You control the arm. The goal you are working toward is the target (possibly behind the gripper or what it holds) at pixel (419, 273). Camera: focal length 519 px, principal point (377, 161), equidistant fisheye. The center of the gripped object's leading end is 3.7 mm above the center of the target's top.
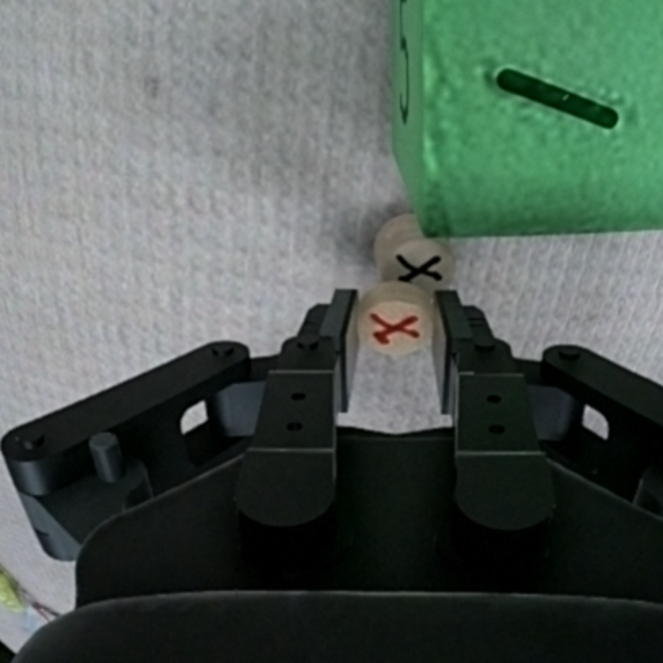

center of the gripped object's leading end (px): (395, 308)
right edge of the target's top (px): (455, 265)
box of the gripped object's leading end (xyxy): [358, 279, 433, 335]
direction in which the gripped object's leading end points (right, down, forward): [0.04, -0.42, 0.91]
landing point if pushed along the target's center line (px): (394, 302)
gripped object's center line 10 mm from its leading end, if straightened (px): (398, 326)

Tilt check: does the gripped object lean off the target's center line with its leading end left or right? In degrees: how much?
right, 5.8 degrees

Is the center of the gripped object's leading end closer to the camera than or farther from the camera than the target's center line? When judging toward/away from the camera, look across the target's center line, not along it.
farther

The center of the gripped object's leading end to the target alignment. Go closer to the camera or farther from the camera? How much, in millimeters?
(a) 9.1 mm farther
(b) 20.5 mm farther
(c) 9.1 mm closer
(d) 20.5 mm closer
c

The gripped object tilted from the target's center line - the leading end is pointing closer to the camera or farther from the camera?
closer

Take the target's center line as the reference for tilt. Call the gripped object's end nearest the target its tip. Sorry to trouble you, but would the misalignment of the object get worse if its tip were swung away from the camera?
No
